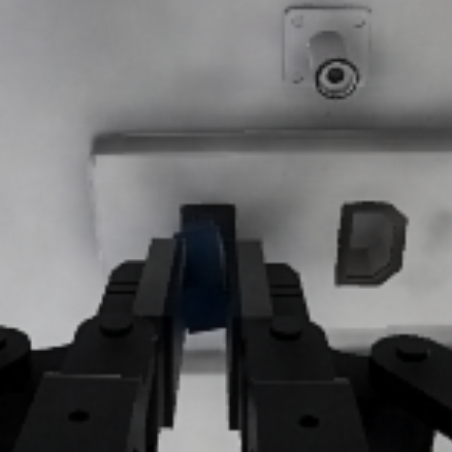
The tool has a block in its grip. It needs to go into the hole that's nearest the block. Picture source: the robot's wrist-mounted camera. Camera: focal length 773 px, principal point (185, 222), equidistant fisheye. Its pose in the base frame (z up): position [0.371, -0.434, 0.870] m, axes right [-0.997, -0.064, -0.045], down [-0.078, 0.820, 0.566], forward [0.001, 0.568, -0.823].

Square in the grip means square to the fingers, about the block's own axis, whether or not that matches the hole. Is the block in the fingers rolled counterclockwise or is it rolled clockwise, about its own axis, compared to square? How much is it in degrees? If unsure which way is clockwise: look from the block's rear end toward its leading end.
Counterclockwise, 13°
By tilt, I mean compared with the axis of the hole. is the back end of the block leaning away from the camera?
no
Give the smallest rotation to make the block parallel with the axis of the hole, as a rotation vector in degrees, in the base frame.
[-15, -1, 0]
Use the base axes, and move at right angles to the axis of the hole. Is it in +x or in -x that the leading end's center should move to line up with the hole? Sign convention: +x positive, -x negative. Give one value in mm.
0
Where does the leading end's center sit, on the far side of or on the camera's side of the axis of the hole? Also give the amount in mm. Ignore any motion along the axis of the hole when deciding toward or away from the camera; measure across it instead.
0 mm
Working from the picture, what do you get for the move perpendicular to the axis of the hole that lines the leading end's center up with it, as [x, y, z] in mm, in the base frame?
[-0.4, -0.1, 0.0]
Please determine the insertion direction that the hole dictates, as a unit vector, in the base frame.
[0.00, 0.00, -1.00]
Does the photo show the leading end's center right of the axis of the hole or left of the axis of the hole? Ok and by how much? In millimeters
0 mm
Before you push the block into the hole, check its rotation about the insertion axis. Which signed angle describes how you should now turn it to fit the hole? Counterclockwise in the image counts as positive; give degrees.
-11°
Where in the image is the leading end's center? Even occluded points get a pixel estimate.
(206, 258)
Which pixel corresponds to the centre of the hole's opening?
(209, 249)
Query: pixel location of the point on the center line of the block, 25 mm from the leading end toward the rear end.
(204, 306)
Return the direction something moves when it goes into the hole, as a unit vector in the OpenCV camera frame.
[0.05, -0.57, 0.82]
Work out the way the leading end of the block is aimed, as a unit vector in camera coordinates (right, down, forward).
[0.04, -0.33, 0.94]
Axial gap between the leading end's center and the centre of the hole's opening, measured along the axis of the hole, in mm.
3 mm
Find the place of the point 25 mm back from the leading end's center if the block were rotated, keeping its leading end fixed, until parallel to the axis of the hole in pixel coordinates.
(203, 334)
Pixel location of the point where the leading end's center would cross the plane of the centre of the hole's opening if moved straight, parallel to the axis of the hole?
(207, 249)
